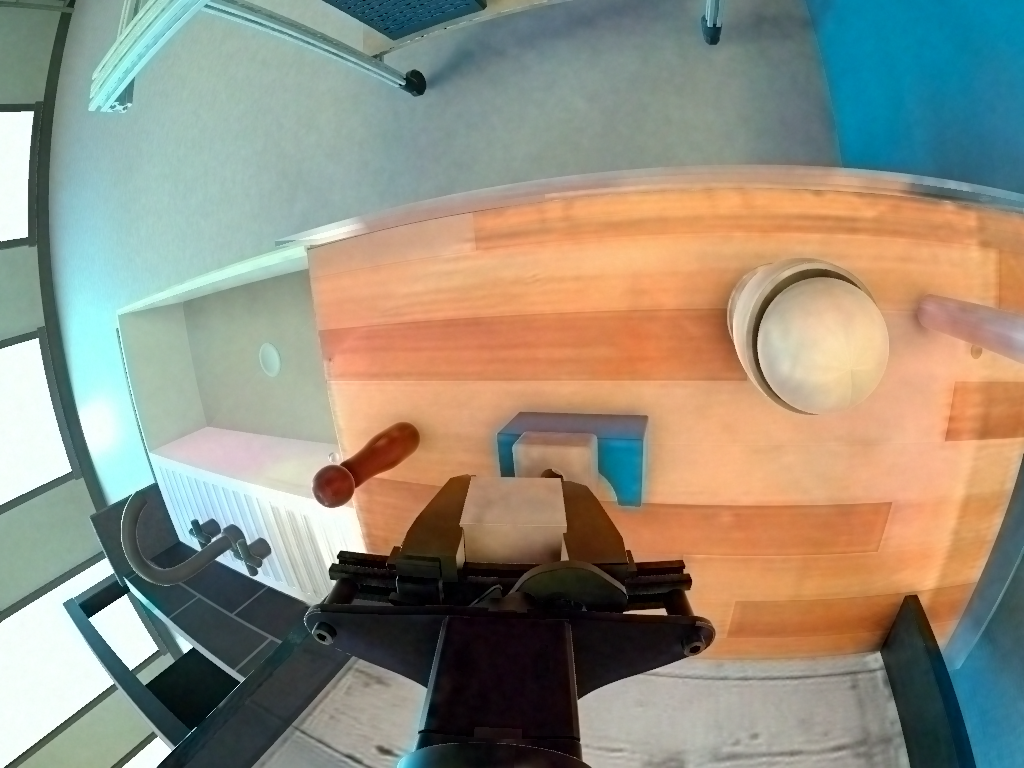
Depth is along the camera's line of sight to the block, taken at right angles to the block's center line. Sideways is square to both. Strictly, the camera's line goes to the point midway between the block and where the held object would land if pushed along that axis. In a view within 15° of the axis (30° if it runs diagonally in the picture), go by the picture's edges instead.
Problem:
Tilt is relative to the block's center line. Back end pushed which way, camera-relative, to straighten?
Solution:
Away from the camera.
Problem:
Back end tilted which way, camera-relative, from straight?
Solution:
Toward the camera.
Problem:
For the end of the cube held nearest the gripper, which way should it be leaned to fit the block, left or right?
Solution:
left
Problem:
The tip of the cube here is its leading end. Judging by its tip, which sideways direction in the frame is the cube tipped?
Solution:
Left
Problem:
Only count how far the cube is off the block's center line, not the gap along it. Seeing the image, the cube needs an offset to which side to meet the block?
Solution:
The right
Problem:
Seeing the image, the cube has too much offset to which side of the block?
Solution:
The left
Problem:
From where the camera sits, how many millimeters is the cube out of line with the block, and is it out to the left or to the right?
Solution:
4.9 mm, to the left
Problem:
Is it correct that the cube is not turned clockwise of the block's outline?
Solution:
No
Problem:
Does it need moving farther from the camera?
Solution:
No.
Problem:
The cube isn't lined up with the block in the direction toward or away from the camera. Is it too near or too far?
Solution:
Too far
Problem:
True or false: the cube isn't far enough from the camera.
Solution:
False
